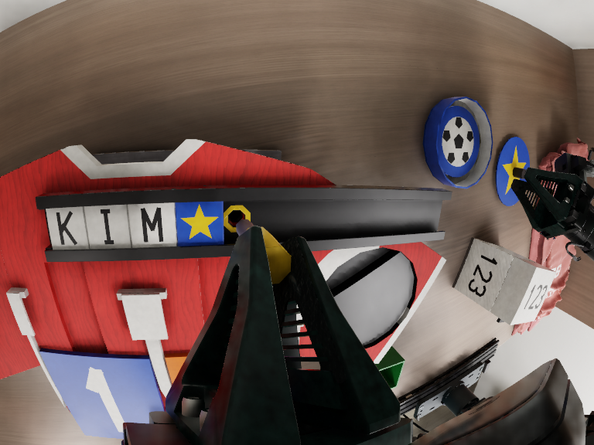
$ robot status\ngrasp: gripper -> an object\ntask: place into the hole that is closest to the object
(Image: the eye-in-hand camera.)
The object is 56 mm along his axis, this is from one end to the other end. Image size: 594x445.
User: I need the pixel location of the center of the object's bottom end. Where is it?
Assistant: (243, 225)
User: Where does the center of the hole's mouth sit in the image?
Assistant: (236, 218)
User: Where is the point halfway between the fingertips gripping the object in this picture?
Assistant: (271, 236)
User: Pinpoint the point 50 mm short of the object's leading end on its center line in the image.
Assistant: (267, 260)
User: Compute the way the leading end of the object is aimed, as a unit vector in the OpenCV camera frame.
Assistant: [-0.36, -0.27, 0.89]
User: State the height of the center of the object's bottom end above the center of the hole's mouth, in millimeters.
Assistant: 27.6 mm
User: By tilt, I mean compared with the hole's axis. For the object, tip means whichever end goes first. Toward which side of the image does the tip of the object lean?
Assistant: Left
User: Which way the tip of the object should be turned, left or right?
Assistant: It should be turned to the right.
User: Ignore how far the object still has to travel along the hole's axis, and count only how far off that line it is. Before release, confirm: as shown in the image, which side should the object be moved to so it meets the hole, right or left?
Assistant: Left
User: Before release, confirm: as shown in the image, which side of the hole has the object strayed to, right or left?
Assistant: Right
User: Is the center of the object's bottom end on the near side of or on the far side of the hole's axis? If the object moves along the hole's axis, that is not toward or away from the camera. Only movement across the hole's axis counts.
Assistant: Near side
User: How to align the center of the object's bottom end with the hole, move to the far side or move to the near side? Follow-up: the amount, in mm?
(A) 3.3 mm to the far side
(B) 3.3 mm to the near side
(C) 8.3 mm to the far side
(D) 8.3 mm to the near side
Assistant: A
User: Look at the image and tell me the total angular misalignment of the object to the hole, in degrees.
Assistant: 3.4°
